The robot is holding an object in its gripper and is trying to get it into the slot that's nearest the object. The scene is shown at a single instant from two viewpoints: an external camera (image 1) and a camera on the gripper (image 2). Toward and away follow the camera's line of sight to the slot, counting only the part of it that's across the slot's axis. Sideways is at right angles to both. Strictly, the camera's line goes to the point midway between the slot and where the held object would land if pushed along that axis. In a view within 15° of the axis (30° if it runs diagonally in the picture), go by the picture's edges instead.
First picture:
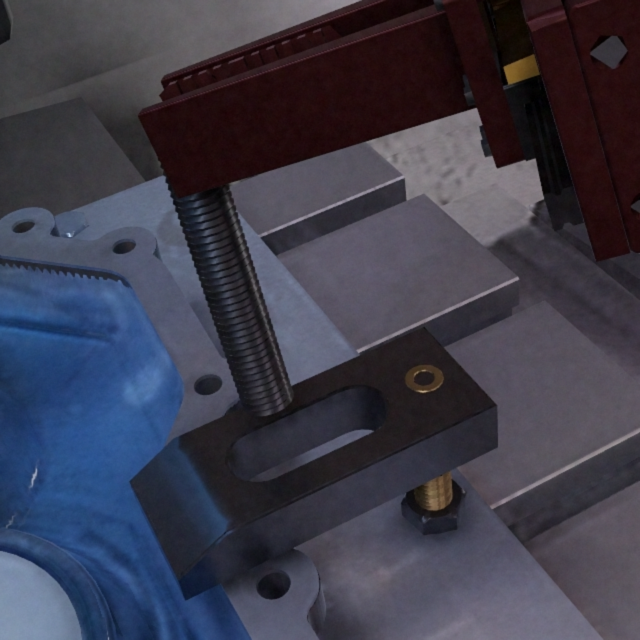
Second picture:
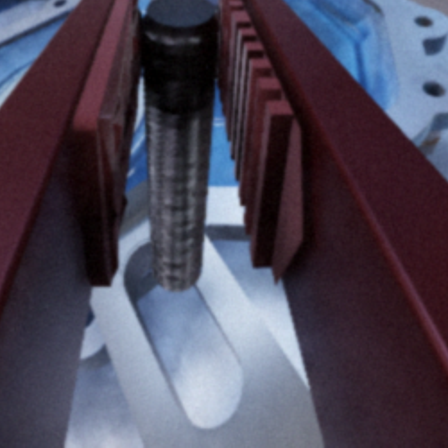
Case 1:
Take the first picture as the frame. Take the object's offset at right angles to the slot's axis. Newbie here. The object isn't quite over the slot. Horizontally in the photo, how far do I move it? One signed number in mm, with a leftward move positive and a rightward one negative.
-9.7 mm
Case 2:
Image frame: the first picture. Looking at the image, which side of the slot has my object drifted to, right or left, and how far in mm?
Left, 9.7 mm
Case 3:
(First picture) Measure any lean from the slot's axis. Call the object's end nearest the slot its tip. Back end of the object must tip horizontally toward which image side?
Right
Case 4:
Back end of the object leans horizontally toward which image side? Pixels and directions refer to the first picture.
Left
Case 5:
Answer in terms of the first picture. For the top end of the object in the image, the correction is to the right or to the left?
right
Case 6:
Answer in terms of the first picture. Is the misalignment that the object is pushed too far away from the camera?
Yes
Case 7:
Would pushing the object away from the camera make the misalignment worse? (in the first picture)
Yes
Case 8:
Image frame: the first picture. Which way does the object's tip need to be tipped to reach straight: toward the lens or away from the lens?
Away from the lens, by 12°.
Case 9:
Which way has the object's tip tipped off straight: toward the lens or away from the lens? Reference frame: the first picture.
Toward the lens, by 12°.
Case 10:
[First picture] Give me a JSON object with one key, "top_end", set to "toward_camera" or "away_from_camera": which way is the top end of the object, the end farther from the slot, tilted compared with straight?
{"top_end": "away_from_camera"}
